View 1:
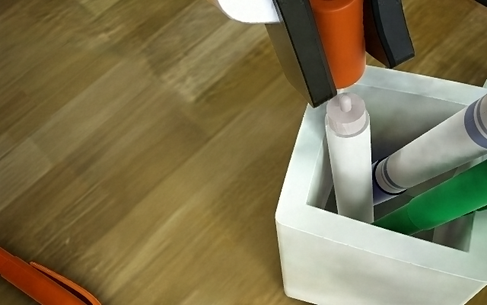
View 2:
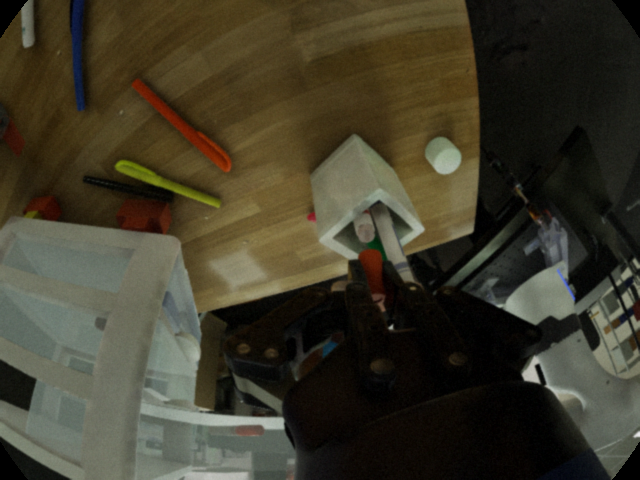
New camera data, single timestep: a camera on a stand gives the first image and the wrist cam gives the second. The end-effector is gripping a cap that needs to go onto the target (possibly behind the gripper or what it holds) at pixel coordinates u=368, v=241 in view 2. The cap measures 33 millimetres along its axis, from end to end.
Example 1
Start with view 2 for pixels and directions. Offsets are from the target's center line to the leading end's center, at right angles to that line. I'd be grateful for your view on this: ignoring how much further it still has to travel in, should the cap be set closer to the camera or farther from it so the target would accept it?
farther
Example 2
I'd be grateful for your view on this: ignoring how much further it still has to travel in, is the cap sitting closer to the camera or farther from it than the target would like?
closer
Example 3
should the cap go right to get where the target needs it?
yes
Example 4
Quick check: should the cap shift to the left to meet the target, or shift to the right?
It should shift to the right.
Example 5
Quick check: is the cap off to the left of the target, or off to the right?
It's off to the left.
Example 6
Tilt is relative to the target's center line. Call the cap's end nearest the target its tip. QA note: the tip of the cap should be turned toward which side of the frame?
Left
